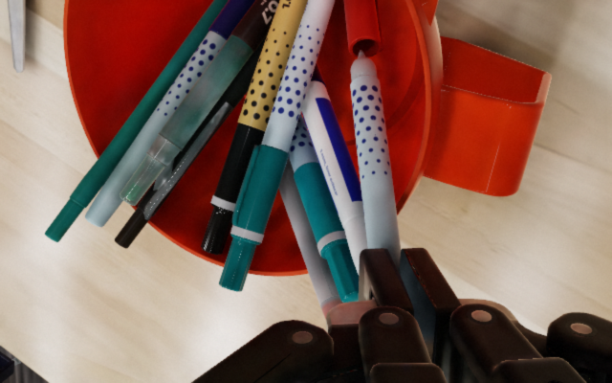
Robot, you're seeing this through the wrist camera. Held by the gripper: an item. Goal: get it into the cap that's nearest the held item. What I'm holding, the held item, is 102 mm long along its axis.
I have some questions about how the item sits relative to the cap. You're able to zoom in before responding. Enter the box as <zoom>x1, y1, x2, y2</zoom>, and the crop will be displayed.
<zoom>300, 10, 420, 130</zoom>
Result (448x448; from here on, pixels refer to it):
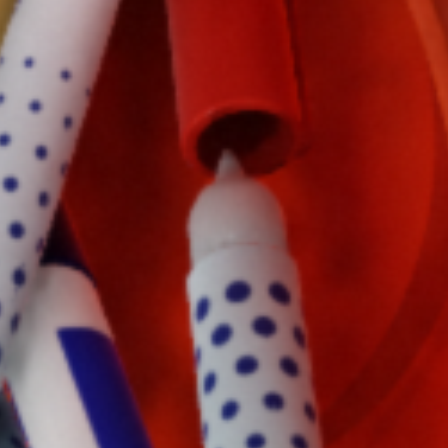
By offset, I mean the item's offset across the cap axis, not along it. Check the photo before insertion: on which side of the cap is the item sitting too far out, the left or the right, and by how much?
The left, 1.7 mm
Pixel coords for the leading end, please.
(227, 152)
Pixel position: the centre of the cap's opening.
(245, 144)
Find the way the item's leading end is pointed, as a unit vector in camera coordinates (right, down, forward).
[-0.05, -0.88, 0.48]
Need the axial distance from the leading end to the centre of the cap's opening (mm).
0.9 mm
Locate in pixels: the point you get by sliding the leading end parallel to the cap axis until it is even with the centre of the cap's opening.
(226, 145)
